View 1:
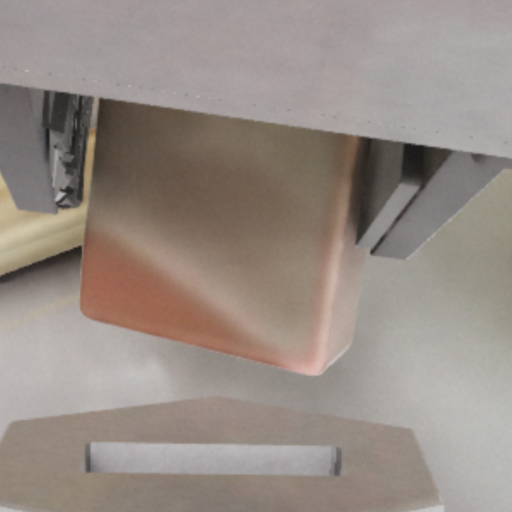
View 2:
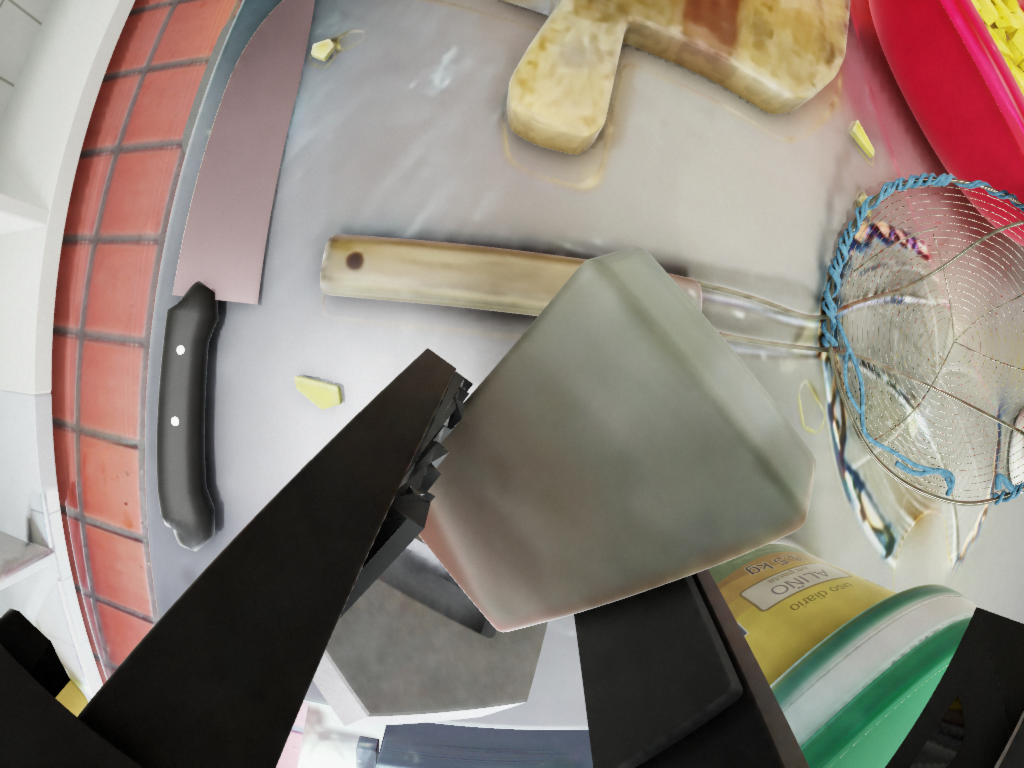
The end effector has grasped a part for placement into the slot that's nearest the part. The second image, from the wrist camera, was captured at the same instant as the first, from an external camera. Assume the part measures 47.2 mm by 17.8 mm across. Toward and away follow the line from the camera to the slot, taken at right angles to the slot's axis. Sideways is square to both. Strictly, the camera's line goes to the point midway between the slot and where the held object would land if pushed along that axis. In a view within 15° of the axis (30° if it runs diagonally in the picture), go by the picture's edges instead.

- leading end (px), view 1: [214, 336]
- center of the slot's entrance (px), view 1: [214, 458]
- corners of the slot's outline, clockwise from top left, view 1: [86, 442], [340, 446], [347, 475], [76, 472]
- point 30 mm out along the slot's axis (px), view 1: [217, 299]
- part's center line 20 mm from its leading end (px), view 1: [226, 230]
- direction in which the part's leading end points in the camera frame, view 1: [-0.18, 0.91, 0.38]
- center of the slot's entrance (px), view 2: [432, 578]
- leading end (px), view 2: [462, 544]
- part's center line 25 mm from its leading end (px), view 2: [511, 513]
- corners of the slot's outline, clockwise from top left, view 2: [374, 514], [509, 590], [493, 640], [346, 560]
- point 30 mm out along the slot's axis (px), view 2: [475, 532]
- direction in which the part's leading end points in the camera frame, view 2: [-0.51, 0.53, 0.68]
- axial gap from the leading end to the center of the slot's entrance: 23.3 mm
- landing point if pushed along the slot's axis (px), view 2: [430, 578]
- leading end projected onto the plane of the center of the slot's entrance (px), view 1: [211, 459]

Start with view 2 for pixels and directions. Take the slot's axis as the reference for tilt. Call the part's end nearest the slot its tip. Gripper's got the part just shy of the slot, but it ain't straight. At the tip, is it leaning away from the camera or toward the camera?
Away

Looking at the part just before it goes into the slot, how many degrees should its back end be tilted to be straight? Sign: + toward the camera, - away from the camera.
-7°

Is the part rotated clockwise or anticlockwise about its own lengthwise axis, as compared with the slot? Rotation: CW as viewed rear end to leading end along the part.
clockwise

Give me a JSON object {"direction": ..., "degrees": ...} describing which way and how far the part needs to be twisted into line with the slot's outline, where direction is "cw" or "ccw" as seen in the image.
{"direction": "ccw", "degrees": 22}

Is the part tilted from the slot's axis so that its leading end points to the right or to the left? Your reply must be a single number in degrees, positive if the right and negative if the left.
-7

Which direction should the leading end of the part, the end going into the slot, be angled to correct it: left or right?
right

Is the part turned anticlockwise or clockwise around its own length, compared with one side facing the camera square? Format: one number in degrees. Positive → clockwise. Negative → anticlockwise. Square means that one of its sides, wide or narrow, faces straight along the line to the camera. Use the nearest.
-7

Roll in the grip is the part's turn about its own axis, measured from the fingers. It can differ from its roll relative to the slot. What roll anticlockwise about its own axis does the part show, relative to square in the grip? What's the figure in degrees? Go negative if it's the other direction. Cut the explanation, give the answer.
-23

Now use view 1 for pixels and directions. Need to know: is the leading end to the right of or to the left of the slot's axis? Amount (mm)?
0.5 mm left

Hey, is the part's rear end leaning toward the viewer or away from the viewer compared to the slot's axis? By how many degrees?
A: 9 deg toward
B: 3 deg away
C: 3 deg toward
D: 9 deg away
A
